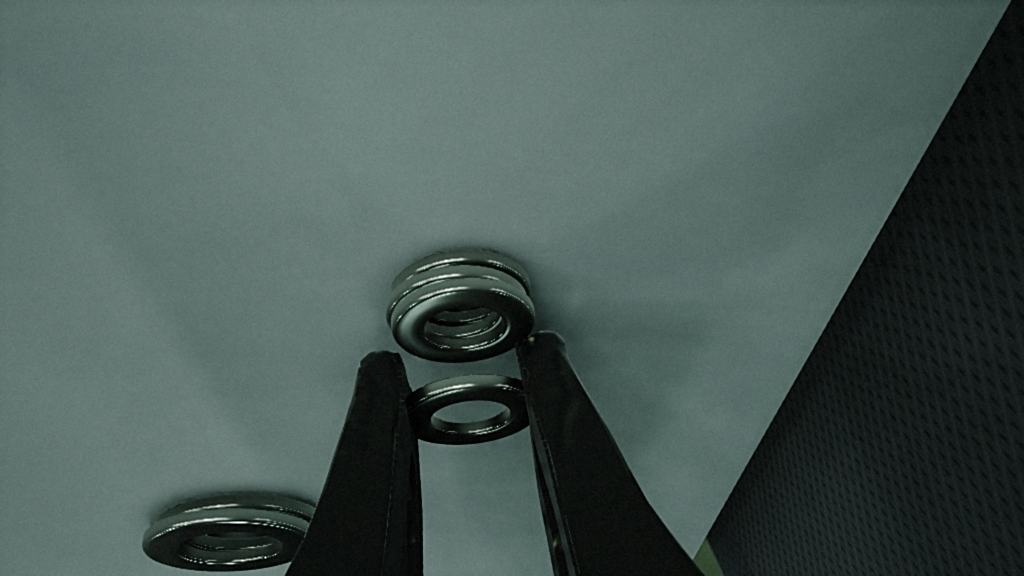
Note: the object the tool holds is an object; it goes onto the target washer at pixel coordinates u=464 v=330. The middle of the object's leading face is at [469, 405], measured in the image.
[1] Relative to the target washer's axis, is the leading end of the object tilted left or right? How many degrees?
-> 0°
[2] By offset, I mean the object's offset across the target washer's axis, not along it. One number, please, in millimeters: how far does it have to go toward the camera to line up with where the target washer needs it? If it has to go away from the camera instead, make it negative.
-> +8.1 mm
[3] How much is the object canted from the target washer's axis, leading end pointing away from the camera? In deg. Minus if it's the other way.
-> -1
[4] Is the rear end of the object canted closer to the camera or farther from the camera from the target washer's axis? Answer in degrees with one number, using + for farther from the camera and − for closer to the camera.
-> 1
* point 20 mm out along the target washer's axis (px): [477, 469]
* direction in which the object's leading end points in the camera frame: [-0.11, -0.84, 0.53]
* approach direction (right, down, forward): [-0.11, -0.83, 0.55]
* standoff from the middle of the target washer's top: 0.0075 m
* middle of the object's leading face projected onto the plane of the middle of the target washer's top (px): [465, 358]
